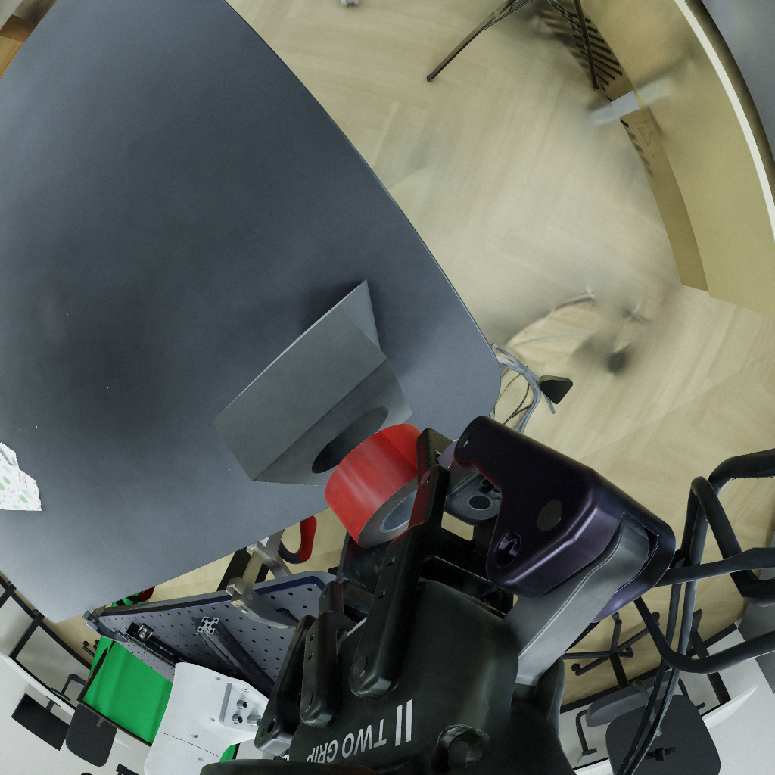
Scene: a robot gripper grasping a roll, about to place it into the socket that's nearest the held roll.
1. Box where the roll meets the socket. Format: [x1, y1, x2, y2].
[220, 300, 490, 570]
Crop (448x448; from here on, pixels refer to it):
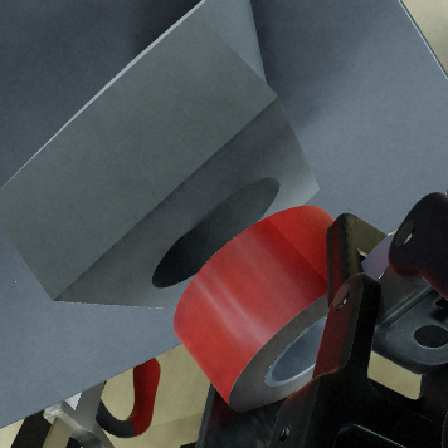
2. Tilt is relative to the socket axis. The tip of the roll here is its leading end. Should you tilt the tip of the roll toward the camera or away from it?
toward
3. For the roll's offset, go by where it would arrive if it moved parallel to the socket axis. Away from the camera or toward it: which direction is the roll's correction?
Away from the camera.
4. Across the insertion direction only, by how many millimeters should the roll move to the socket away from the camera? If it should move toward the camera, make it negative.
+32.7 mm
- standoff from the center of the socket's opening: 24.5 mm
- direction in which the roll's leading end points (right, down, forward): [-0.60, -0.59, 0.53]
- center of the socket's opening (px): [217, 234]
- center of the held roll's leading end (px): [256, 278]
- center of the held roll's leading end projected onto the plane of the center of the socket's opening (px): [197, 211]
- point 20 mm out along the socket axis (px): [258, 280]
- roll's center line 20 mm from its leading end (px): [303, 333]
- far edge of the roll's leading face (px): [279, 305]
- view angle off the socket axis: 75.3 degrees
